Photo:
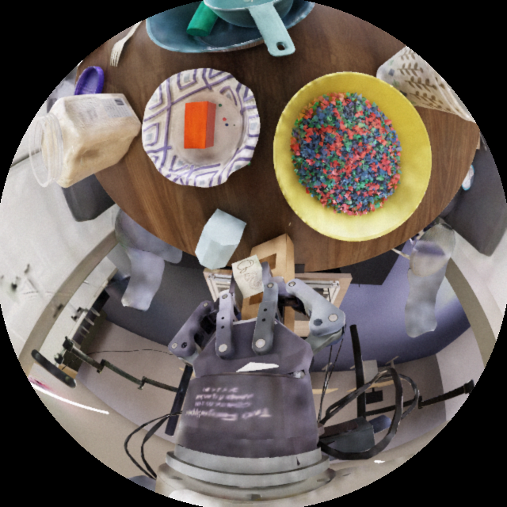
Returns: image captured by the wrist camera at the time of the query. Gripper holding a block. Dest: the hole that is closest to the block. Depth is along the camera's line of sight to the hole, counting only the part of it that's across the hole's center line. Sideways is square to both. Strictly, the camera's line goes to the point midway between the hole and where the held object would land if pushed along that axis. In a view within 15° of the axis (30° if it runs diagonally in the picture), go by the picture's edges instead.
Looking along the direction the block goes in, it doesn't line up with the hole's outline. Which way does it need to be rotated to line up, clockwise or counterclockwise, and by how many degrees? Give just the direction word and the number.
clockwise 22.9
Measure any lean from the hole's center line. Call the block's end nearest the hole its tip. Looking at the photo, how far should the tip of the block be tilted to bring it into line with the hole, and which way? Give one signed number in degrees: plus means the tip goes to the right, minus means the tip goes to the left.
14.6°
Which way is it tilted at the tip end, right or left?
left
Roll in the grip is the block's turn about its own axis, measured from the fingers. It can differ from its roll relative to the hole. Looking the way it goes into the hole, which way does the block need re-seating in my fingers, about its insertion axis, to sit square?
Clockwise
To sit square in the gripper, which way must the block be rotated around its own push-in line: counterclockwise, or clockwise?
It must be rotated clockwise, by 11.3 degrees.
